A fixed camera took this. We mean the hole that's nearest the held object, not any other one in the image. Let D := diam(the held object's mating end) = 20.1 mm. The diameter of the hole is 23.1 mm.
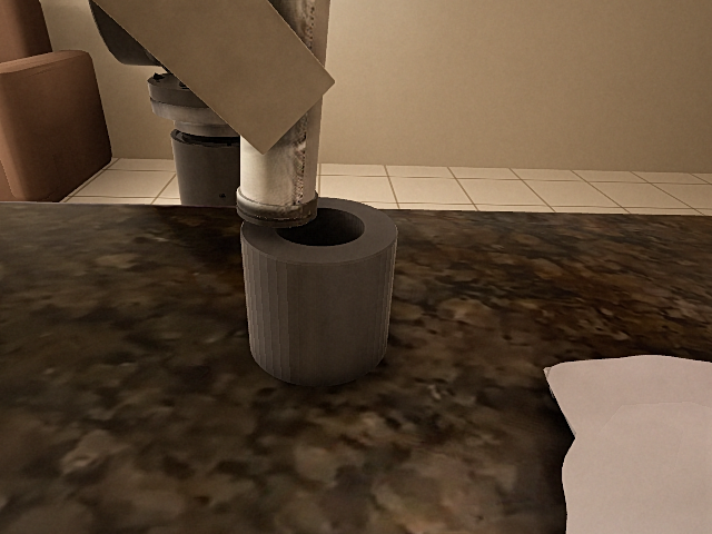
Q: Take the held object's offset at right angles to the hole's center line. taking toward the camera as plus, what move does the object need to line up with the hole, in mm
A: +2.7 mm
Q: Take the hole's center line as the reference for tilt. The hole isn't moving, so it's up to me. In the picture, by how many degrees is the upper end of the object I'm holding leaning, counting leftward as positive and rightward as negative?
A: -4°
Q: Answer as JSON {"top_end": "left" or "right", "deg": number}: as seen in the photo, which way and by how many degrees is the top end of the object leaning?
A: {"top_end": "right", "deg": 4}
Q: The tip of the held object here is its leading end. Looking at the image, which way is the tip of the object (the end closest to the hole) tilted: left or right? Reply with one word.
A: left
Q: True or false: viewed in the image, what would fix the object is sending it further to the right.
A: True
